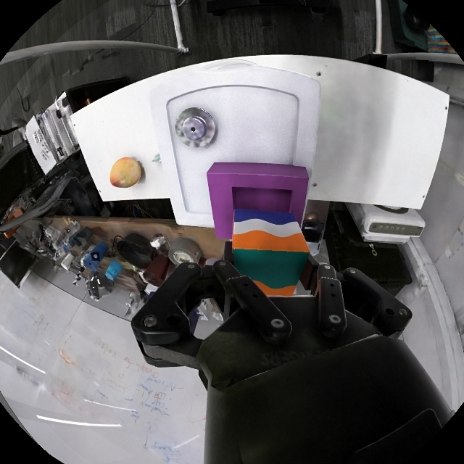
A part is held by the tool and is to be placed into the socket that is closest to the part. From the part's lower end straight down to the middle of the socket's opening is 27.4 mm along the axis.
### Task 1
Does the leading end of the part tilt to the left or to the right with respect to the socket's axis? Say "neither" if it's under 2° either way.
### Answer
Left

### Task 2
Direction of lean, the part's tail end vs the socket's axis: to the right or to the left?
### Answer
Right

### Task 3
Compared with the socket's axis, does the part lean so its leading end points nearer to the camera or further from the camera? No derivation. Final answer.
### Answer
Further

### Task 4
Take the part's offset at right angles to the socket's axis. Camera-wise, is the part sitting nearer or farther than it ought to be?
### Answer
farther

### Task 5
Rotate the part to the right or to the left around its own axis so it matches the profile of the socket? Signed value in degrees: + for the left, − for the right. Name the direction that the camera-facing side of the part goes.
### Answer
6

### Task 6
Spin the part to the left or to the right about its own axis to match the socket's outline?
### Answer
Left

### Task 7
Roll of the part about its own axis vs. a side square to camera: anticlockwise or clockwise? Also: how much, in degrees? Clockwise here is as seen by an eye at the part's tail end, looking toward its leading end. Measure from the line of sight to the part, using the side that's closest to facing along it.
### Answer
Clockwise, 15°
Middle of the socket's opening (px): [261, 213]
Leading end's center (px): [260, 235]
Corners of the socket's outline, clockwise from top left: [231, 186], [293, 190], [287, 236], [235, 232]
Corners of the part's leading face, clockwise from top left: [234, 208], [293, 212], [282, 257], [230, 254]
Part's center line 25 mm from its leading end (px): [263, 251]
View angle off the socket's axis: 36°
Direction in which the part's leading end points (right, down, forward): [0.03, -0.58, 0.82]
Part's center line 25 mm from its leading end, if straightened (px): [258, 253]
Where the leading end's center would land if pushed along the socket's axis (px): [262, 218]
